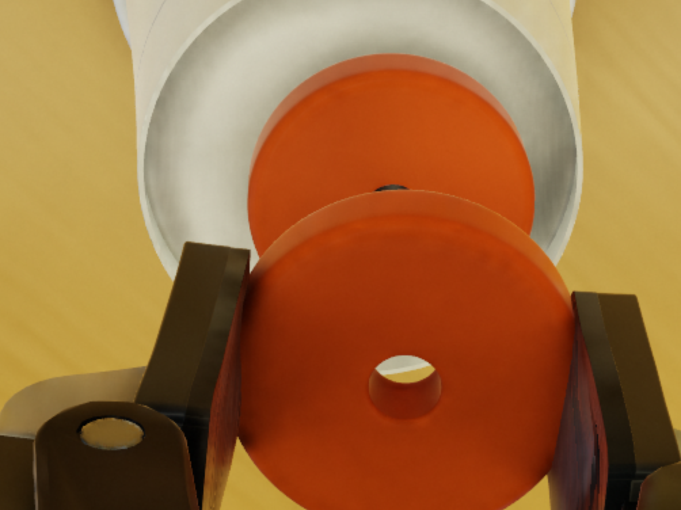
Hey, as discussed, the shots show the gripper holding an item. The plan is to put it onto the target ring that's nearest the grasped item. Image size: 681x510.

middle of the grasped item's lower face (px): [405, 345]
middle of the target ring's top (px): [392, 212]
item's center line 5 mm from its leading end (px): [405, 367]
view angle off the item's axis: 27°
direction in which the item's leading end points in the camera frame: [-0.03, -0.45, 0.89]
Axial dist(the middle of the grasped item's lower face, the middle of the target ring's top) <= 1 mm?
no
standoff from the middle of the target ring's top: 41 mm
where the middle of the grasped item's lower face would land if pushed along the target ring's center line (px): [389, 199]
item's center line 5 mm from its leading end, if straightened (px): [408, 367]
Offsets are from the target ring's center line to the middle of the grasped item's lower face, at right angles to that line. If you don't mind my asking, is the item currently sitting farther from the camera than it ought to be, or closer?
closer
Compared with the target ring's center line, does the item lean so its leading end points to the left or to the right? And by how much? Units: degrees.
right, 3°
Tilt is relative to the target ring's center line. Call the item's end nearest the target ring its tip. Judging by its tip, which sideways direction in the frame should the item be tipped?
Left
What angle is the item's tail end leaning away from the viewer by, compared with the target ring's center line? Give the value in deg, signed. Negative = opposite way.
-1
